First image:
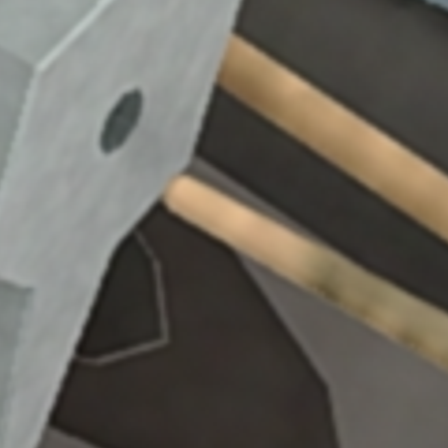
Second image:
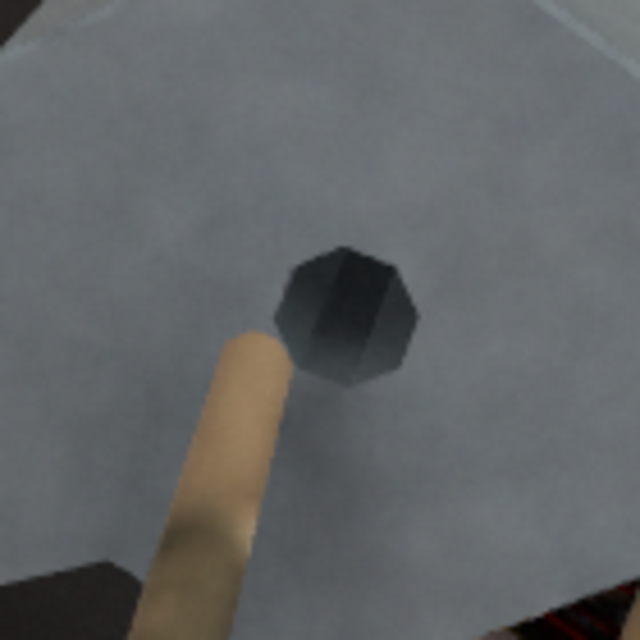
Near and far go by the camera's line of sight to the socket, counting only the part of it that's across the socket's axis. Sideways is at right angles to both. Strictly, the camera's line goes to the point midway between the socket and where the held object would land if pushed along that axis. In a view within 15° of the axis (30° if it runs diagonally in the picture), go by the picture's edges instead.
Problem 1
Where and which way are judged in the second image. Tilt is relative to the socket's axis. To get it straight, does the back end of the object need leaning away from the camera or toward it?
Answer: Toward the camera
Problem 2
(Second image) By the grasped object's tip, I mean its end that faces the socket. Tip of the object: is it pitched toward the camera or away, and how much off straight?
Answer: Toward, 12°
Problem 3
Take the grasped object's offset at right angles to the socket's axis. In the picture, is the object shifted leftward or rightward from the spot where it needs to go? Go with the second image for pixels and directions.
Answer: It's shifted leftward.
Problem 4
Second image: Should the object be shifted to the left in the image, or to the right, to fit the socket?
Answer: It should be shifted to the right.
